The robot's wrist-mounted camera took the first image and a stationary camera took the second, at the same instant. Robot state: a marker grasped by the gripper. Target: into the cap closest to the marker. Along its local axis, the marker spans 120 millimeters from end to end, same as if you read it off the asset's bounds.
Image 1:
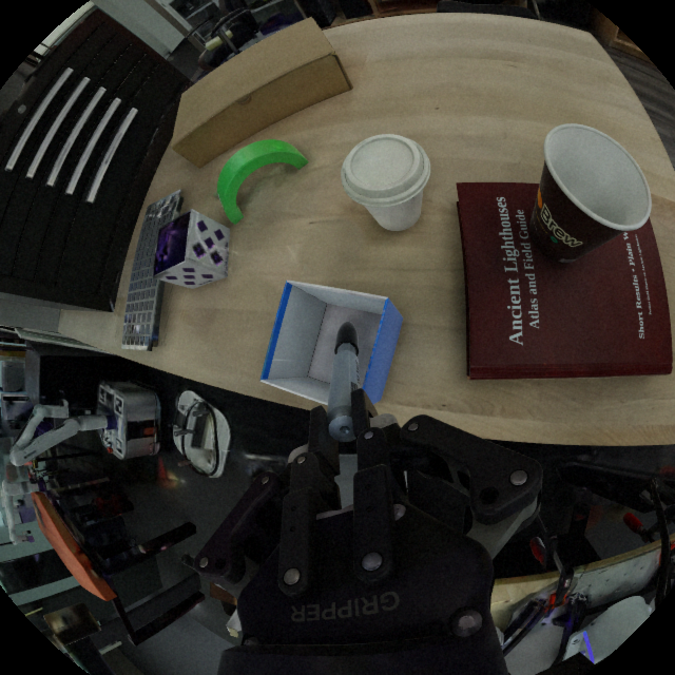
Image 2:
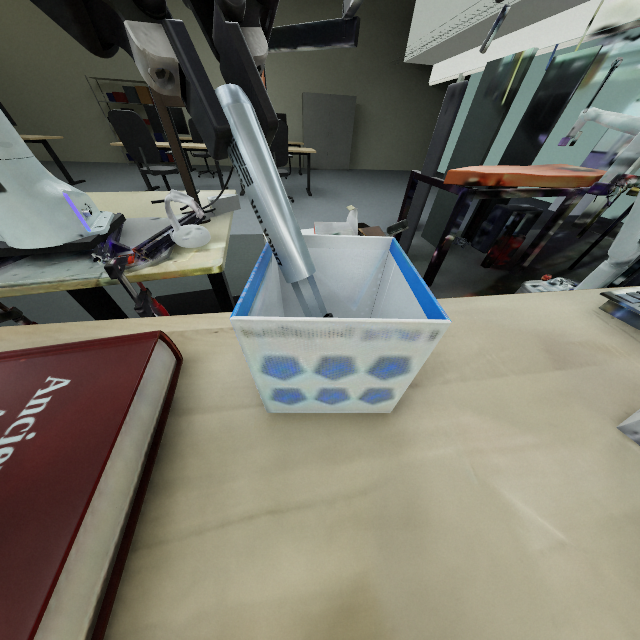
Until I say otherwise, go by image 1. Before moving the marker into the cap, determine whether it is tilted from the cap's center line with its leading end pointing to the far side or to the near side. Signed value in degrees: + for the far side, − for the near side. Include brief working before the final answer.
If it were straight, the marker would be seen about 32° from end-on
It's seen about 21° from end-on
Its tail end leans 32 - 21 = 11° to the near side, so its leading end points to the far side
So: 11
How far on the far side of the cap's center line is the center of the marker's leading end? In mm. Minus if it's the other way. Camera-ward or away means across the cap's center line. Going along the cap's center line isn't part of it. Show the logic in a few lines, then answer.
Image 1: leading end at [346, 351], cap at [346, 351]
Image 2: leading end at [316, 315], cap at [317, 318]
Let g be the gap along the axis, d the offset away from image 1's camera, and s the offset to the right in image 1
s ≈ -0.2 mm
In image 1 it looks -0.6 mm out along the axis: 0.53 g + 0.85 d = -0.6
In image 2 it looks 2.5 mm out along the axis: 0.98 g + 0.19 d + 0.01 s = 2.5
Solving: g = 3.1 mm, d = -2.6 mm
So: -2.6
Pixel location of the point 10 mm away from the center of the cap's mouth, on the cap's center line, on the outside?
[346, 357]
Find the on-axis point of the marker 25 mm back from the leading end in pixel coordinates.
[346, 362]
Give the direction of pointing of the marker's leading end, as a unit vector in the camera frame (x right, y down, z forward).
[0.03, -0.31, 0.95]
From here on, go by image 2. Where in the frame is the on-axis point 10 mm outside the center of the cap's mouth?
[313, 306]
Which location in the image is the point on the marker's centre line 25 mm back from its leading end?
[303, 282]
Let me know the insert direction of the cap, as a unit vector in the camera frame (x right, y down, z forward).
[0.35, 0.91, 0.20]
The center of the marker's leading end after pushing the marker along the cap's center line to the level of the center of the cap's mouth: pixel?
[318, 319]
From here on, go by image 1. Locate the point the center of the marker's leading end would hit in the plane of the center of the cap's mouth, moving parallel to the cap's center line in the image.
[346, 349]
